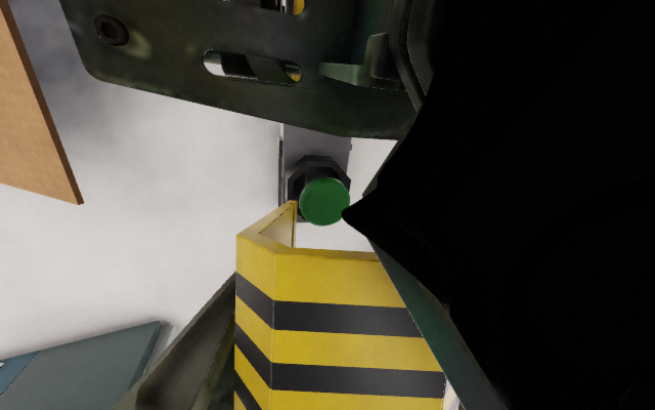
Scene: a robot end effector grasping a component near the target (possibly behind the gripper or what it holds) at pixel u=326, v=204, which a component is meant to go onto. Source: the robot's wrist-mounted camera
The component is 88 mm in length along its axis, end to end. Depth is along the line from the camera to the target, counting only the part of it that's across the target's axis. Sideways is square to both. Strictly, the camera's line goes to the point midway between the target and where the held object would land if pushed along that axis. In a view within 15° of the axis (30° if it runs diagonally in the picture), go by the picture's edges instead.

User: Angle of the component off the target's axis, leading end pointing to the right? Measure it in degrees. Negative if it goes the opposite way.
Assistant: 4
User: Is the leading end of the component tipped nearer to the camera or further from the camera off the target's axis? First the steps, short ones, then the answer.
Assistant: If it were straight, the component would be seen about 40° from end-on
It's seen about 18° from end-on
Its back end leans 40 - 18 = 22° nearer to the camera, so its leading end points further from the camera
Final answer: further
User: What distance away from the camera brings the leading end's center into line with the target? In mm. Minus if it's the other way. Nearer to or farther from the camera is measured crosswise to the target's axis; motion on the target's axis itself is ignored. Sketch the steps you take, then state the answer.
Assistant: Leading end at (337, 246), target at (326, 204)
Gap along the axis ≈ 18.1 mm
Pushed straight on, it lands at (329, 229)
Its miss has a component of 23.6 px further from the camera
Scale that way ≈ 1.34 px/mm
Offset = 23.6 / 1.34 = 17.6 mm
Final answer: -17.6
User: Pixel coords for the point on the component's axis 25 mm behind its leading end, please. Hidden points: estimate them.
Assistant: (340, 262)
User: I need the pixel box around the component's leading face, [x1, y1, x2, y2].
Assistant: [285, 200, 392, 289]
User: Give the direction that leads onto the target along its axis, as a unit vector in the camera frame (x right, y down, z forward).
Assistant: [-0.24, -0.43, 0.87]
